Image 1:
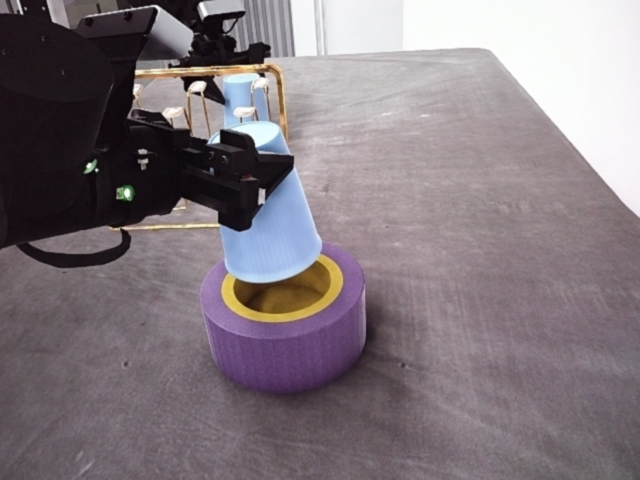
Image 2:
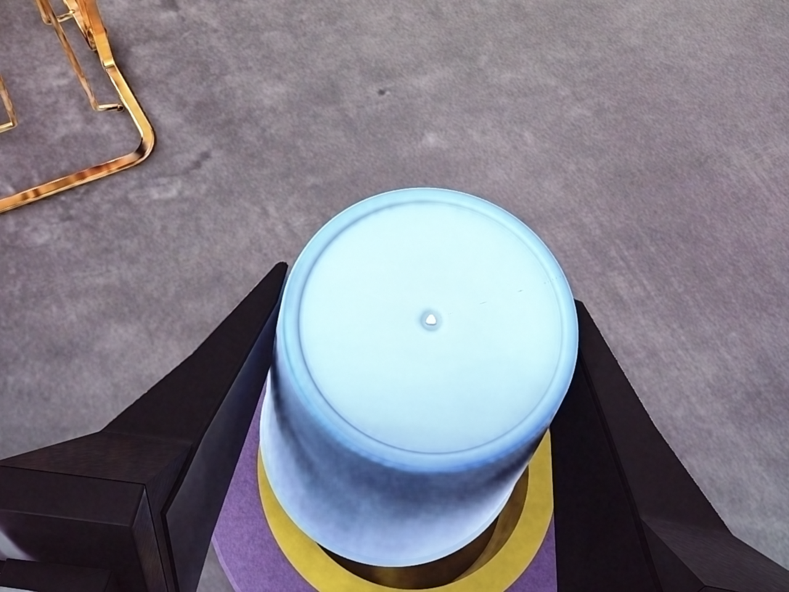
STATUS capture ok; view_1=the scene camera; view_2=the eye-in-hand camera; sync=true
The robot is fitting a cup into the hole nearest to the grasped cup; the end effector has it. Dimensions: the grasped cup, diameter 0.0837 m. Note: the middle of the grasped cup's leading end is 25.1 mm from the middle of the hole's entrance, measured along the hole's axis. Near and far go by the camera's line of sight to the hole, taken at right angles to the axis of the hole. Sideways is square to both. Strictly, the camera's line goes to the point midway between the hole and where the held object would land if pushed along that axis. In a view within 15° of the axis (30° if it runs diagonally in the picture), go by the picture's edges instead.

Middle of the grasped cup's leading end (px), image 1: (273, 252)
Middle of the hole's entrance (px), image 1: (282, 281)
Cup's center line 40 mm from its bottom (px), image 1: (263, 212)
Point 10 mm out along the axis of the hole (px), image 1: (281, 272)
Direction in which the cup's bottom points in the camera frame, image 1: [0.16, 0.82, 0.55]
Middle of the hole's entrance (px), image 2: (410, 459)
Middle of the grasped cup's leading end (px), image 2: (393, 427)
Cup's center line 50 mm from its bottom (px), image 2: (406, 390)
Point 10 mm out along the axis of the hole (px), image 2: (415, 453)
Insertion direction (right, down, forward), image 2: [-0.14, 0.42, 0.90]
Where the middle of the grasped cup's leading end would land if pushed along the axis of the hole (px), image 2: (383, 445)
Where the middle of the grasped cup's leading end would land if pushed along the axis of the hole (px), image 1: (276, 276)

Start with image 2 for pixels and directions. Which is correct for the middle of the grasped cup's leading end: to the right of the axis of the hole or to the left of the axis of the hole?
Left

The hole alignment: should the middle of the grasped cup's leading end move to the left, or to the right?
Right

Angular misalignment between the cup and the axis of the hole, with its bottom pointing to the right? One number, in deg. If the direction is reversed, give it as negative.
1.1

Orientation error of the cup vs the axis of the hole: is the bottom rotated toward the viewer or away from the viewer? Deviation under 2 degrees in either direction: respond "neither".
Away

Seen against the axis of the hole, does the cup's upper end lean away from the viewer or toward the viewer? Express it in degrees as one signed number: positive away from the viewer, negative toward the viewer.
-5.7

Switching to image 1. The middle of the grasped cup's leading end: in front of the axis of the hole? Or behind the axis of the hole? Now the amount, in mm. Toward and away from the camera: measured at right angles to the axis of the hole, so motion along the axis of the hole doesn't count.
Behind, 9.5 mm
